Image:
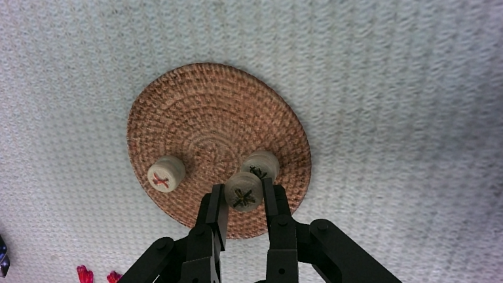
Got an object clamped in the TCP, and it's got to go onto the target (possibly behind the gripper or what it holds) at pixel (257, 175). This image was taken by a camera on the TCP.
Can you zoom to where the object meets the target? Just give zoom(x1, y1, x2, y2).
zoom(190, 130, 290, 230)
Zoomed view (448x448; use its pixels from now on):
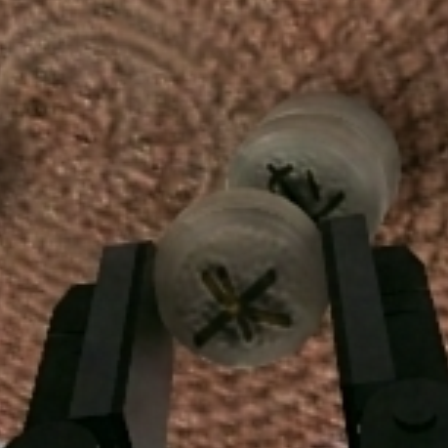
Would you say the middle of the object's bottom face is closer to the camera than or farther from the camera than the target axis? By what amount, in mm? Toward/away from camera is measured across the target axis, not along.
4.6 mm farther
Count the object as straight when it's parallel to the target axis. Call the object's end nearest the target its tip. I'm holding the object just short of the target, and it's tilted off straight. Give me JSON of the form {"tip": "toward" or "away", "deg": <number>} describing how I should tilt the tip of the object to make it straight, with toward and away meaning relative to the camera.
{"tip": "toward", "deg": 15.2}
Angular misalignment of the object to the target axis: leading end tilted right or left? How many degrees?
6.9° left
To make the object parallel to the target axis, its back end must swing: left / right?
Left
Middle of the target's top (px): (300, 205)
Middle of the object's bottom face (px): (243, 266)
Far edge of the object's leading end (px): (216, 340)
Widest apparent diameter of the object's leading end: 170 px
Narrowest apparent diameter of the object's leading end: 159 px
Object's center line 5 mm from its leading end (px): (242, 279)
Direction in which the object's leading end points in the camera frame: [0.01, -0.20, 0.98]
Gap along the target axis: 14.2 mm
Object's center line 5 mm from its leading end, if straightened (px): (235, 284)
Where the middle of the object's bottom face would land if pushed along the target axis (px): (264, 217)
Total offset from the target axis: 6.6 mm
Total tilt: 16.7°
